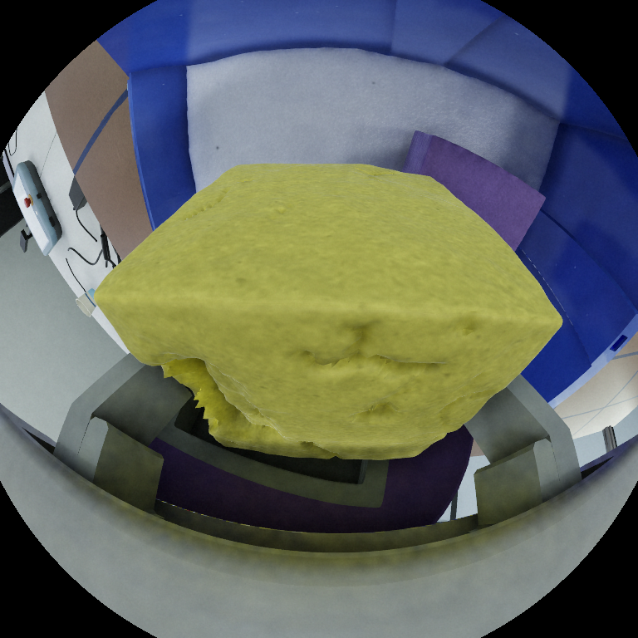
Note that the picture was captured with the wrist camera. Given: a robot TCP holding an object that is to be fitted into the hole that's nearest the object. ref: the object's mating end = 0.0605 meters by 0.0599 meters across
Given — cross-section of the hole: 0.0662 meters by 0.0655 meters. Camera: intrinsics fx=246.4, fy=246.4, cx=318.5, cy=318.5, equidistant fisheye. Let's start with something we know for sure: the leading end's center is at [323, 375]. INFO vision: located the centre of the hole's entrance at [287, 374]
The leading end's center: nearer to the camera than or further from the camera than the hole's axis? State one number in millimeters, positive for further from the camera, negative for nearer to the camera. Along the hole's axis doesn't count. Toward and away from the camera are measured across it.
-2.1
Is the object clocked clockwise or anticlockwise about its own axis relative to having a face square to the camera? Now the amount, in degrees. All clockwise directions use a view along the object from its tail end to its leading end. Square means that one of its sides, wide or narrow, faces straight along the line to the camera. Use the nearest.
1° anticlockwise
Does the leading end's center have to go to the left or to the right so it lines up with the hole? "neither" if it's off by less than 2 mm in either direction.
Left
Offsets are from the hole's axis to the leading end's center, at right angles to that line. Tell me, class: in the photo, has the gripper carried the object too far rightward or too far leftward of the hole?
It has carried it too far rightward.
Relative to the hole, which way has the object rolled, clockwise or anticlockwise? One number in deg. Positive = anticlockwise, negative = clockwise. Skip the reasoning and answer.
+10
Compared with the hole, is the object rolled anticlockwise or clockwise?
Anticlockwise
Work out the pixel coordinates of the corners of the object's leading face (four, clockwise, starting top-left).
[258, 311], [394, 318], [415, 458], [222, 448]
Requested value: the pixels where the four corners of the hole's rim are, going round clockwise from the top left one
[244, 299], [383, 324], [363, 486], [171, 426]
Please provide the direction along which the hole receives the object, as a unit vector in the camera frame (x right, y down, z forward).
[-0.02, 0.69, 0.72]
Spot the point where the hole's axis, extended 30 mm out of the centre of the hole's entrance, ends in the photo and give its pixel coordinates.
[278, 315]
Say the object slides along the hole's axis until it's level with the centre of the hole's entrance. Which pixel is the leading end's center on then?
[323, 377]
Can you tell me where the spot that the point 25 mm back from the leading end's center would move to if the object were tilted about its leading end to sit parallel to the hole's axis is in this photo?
[326, 328]
